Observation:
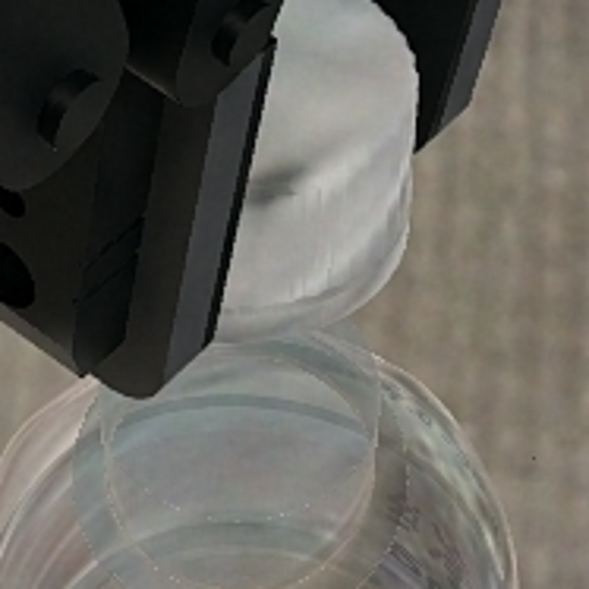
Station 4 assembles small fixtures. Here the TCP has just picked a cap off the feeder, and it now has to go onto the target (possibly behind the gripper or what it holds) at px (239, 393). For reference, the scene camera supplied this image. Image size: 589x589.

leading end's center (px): (226, 211)
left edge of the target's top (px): (96, 393)
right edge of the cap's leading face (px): (409, 214)
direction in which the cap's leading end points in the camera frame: [-0.05, 0.69, 0.72]
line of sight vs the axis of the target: 27 degrees
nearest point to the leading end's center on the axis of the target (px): (239, 299)
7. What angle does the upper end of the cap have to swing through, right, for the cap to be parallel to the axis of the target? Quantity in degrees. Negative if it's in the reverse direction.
-1
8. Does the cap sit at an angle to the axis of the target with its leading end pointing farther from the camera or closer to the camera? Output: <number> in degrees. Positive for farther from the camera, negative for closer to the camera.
-15
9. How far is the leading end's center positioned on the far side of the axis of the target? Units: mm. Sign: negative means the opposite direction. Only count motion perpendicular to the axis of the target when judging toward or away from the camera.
+8.4
